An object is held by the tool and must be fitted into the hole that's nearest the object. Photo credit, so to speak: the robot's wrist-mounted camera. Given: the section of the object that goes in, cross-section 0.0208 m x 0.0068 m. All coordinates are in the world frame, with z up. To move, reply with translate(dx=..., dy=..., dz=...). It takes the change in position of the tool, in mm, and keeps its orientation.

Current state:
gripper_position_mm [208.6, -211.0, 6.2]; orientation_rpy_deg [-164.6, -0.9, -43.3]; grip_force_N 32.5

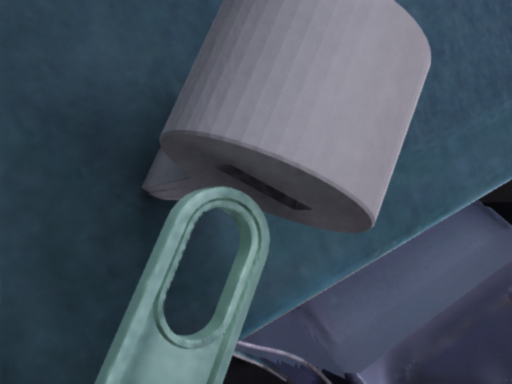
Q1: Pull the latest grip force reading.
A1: 32.5 N
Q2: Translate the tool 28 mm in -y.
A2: translate(dx=0.0, dy=-28.0, dz=0.0)
